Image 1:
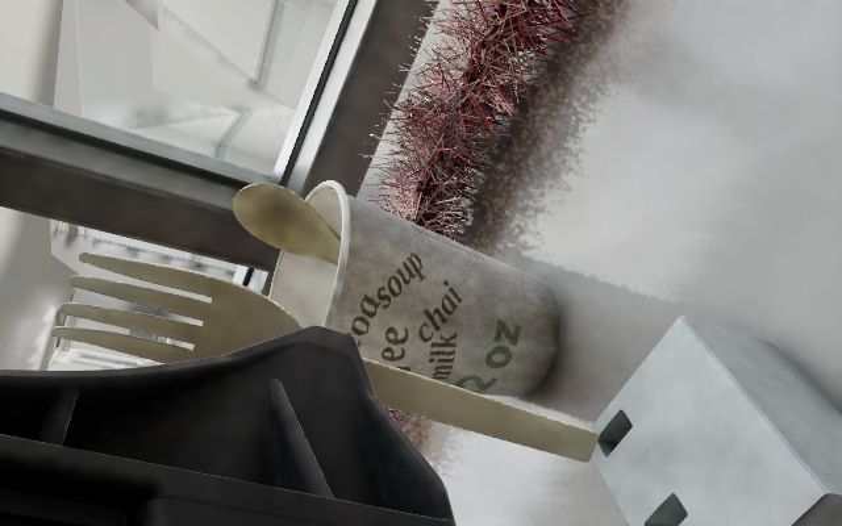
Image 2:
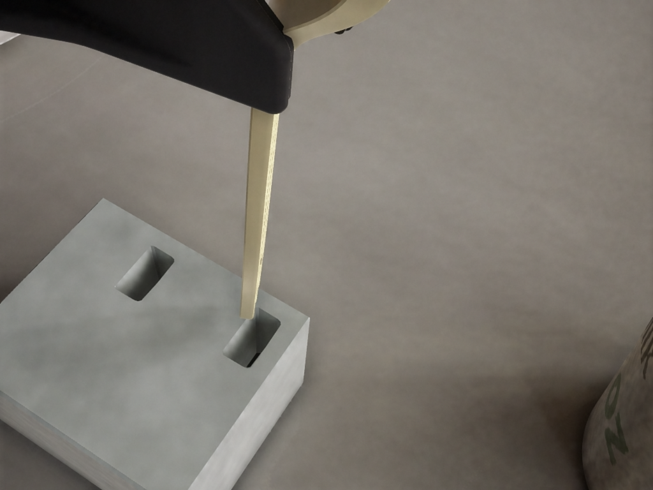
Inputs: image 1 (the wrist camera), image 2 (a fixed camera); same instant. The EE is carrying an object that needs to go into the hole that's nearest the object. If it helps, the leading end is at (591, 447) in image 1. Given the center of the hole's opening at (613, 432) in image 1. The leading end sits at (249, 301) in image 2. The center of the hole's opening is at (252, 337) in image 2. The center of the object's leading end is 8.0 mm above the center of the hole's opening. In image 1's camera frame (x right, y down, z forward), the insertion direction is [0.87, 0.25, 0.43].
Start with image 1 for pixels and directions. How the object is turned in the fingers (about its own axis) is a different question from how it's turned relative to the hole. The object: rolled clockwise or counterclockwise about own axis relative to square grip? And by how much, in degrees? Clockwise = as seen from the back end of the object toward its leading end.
Counterclockwise, 24 degrees
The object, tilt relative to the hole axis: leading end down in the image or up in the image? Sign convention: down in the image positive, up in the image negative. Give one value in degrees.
5
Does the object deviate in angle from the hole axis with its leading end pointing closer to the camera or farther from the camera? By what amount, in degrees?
Closer, 3 degrees
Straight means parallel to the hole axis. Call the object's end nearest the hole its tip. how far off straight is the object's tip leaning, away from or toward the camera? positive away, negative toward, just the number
-3°
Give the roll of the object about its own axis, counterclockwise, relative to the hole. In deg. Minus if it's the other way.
25
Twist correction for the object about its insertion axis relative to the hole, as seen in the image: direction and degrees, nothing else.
clockwise 25°
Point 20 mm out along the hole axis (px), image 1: (563, 423)
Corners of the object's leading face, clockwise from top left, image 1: (594, 430), (600, 434), (588, 464), (582, 459)
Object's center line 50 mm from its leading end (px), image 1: (449, 404)
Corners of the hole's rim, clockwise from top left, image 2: (256, 305), (283, 322), (248, 370), (220, 353)
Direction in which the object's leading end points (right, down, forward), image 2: [-0.13, 0.46, 0.88]
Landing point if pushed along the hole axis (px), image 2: (250, 316)
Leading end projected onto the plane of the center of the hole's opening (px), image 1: (611, 450)
